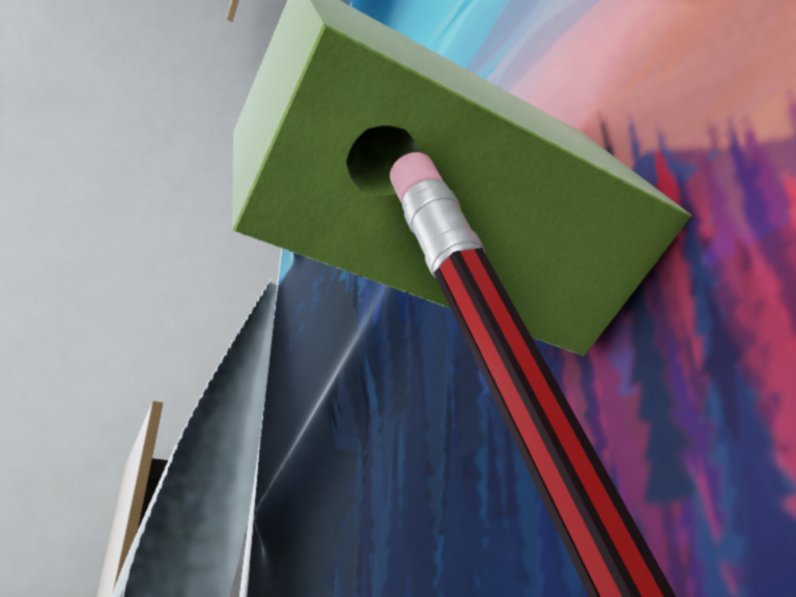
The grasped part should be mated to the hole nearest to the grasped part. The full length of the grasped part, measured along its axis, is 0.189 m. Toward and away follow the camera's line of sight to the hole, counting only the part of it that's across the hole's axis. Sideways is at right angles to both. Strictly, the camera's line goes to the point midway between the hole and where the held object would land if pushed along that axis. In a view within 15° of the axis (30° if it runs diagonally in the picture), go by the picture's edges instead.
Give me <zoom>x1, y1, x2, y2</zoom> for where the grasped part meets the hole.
<zoom>310, 80, 540, 310</zoom>
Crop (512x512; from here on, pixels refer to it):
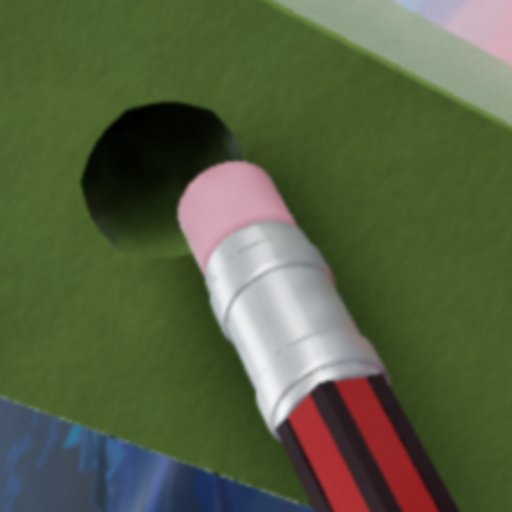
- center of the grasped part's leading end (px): (222, 197)
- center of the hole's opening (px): (165, 182)
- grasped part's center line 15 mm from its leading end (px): (297, 341)
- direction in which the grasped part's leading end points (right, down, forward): [-0.31, -0.74, 0.59]

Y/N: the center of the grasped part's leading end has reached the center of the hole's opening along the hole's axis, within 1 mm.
yes
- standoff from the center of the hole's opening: 1.0 mm
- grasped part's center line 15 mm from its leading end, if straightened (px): (274, 285)
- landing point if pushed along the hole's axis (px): (219, 192)

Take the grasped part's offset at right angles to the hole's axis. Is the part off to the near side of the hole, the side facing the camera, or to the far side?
far

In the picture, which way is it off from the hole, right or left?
right

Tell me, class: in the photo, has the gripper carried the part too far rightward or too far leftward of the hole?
It has carried it too far rightward.

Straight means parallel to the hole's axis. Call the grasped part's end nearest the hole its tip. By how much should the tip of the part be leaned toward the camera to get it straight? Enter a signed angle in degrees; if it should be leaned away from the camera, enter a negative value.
-19°
